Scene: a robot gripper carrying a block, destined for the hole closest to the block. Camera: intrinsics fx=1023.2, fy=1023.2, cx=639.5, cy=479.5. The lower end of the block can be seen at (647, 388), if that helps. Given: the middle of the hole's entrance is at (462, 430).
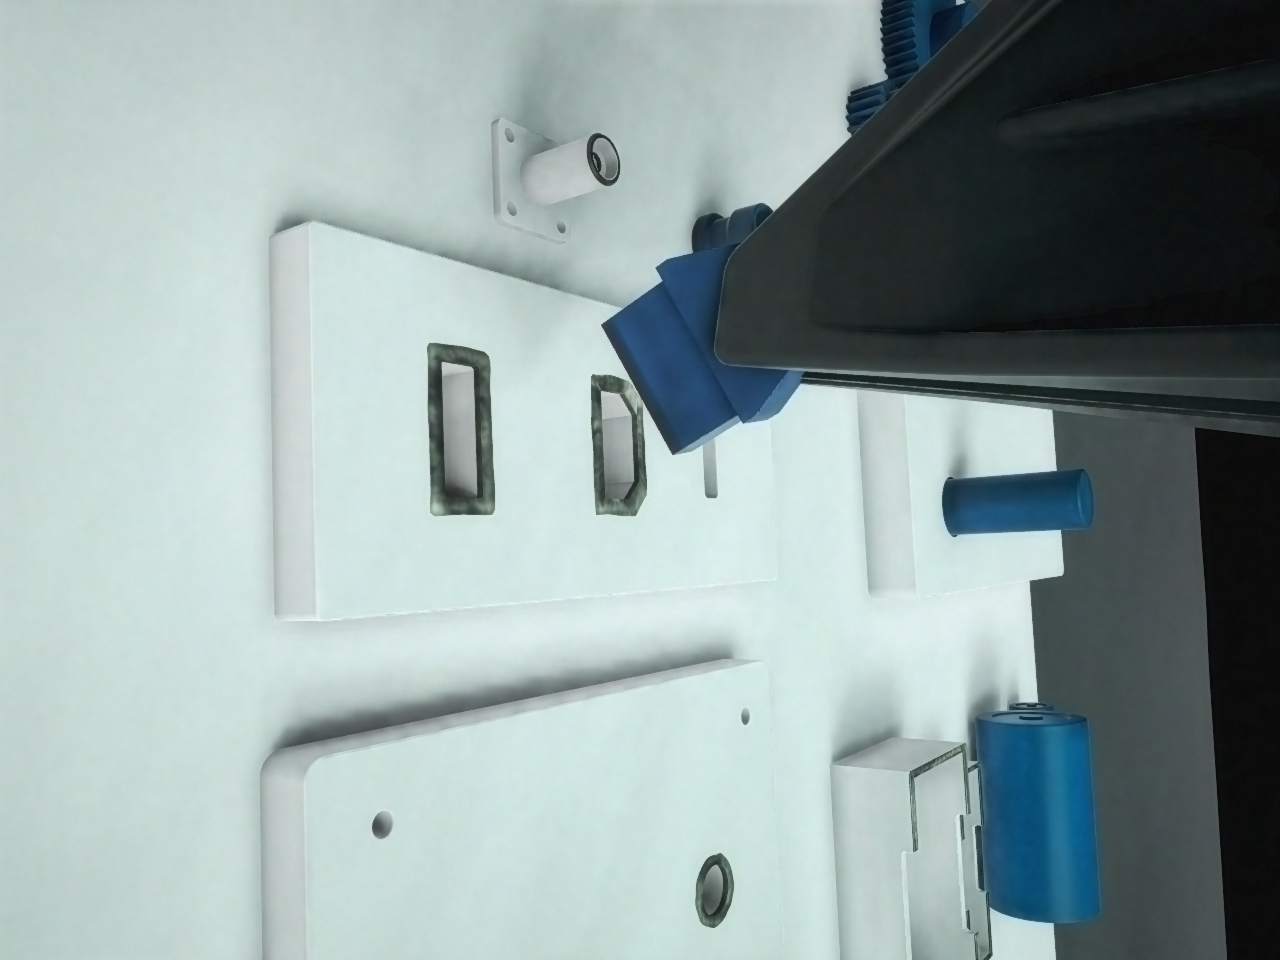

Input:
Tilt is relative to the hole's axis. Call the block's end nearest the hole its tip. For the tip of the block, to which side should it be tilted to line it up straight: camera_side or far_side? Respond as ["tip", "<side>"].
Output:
["tip", "far_side"]
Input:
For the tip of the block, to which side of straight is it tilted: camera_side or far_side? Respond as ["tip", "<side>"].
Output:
["tip", "camera_side"]
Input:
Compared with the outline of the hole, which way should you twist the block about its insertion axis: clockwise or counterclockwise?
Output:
Twist it clockwise.
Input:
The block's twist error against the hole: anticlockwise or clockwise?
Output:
The twist error is anticlockwise.
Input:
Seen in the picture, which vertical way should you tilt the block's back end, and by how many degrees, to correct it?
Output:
Down, 23°
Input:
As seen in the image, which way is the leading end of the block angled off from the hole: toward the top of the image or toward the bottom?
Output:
bottom
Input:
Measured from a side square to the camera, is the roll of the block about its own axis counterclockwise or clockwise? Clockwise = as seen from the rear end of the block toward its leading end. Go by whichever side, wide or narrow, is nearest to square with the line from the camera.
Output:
Clockwise
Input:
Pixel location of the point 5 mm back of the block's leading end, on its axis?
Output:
(679, 367)
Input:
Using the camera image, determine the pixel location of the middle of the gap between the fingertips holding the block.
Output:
(740, 314)
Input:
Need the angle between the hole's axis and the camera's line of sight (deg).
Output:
45
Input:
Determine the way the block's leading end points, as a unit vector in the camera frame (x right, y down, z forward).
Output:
[-0.78, 0.48, 0.41]
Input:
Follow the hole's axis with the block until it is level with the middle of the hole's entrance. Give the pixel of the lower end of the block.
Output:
(459, 418)
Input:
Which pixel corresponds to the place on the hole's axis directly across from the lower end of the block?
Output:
(649, 401)
